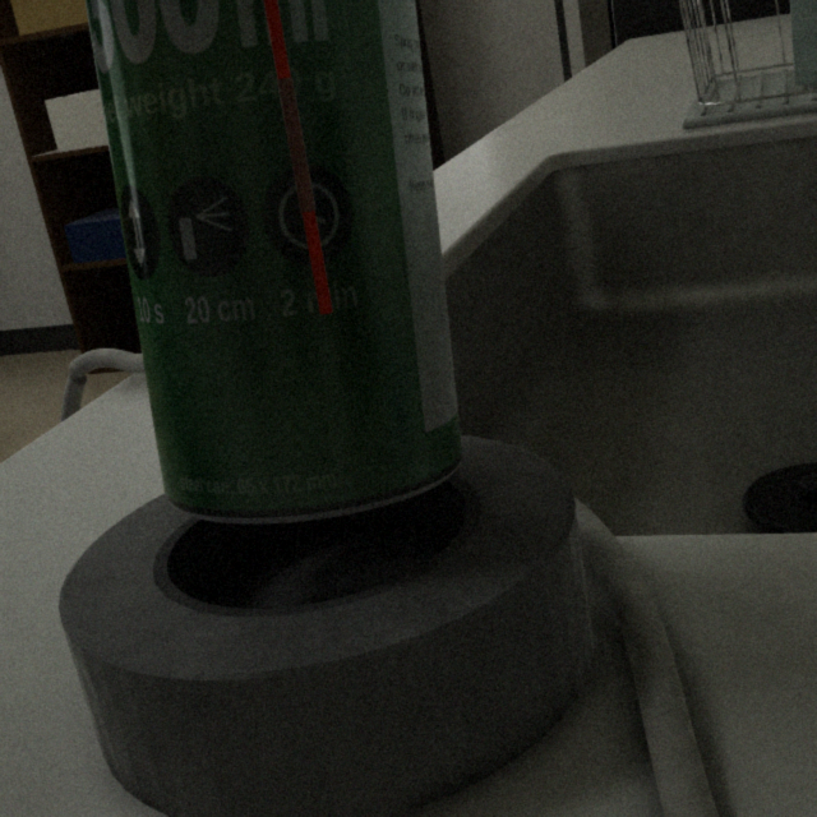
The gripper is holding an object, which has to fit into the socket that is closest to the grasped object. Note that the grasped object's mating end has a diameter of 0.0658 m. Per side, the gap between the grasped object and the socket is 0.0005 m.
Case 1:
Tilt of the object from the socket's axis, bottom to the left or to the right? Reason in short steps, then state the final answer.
Bottom at (316, 481)
50 mm back along its center line: (286, 256)
If it were straight, that would be at (269, 263)
The difference has a component of 18.1 px to the right
At about 4.77 px/mm, that's 18.1 / 4.77 = 3.8 mm
Its back end leans asin(3.8 / 50) = 4° that way, so its bottom points to the left
=> left
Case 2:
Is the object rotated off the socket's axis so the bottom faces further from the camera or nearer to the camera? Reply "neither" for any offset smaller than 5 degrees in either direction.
nearer
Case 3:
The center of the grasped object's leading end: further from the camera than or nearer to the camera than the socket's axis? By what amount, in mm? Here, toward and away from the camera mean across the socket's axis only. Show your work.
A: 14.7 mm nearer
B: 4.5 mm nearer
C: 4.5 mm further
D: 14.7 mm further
Bottom at (316, 481), socket at (317, 529)
Gap along the axis ≈ 9.5 mm
Pushed straight in, it lands at (324, 519)
Its miss has a component of 8.2 px further from the camera
Scale that way ≈ 1.84 px/mm
Offset = 8.2 / 1.84 = 4.5 mm
=> C
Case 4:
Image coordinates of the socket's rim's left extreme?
(167, 563)
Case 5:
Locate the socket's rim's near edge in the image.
(331, 599)
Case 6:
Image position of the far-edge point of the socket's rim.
(306, 475)
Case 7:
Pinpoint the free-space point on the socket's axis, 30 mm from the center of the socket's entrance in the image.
(289, 403)
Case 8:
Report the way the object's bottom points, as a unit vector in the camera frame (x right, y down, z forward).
[0.11, 0.97, 0.21]
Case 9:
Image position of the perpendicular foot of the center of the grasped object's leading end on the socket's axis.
(308, 491)
